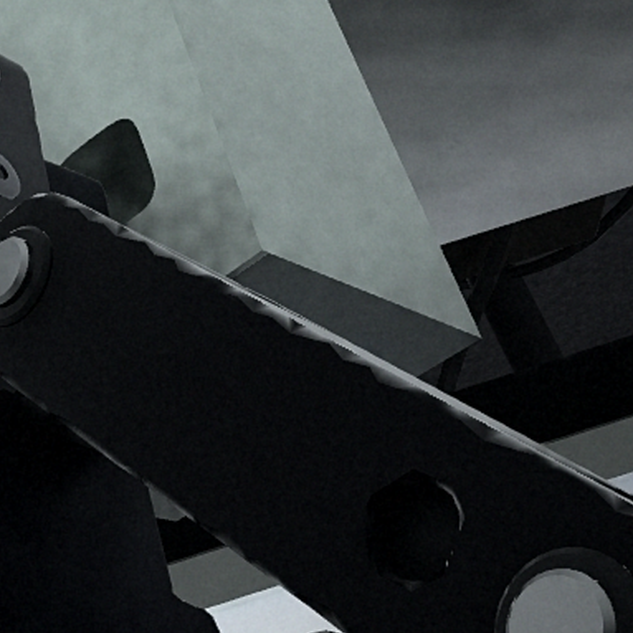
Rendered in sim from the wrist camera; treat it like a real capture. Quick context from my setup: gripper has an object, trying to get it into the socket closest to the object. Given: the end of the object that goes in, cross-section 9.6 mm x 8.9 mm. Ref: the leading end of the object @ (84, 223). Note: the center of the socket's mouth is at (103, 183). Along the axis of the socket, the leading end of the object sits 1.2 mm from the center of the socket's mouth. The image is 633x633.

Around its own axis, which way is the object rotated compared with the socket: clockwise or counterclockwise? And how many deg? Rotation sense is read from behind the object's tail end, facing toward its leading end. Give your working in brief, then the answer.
Across its leading end, its midline runs from (78, 190) to (89, 257)
Matched to the socket, that would run from (74, 193) to (93, 254)
So it's rolled about 10° clockwise
Answer: clockwise, 10°
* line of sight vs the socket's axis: 46°
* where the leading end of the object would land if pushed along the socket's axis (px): (91, 226)
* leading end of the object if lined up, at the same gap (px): (96, 180)
